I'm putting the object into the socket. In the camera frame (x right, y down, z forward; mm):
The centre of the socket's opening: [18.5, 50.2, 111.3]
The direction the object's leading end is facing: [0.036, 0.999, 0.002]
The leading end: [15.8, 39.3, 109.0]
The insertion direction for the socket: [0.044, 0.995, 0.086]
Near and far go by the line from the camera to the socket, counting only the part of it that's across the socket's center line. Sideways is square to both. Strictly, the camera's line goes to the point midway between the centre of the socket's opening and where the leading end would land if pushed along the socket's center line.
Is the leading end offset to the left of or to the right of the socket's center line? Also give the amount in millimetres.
Left, 2.0 mm
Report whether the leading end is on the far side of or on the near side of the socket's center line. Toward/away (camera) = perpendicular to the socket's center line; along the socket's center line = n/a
Near side
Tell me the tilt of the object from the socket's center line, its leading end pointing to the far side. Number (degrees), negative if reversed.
-5
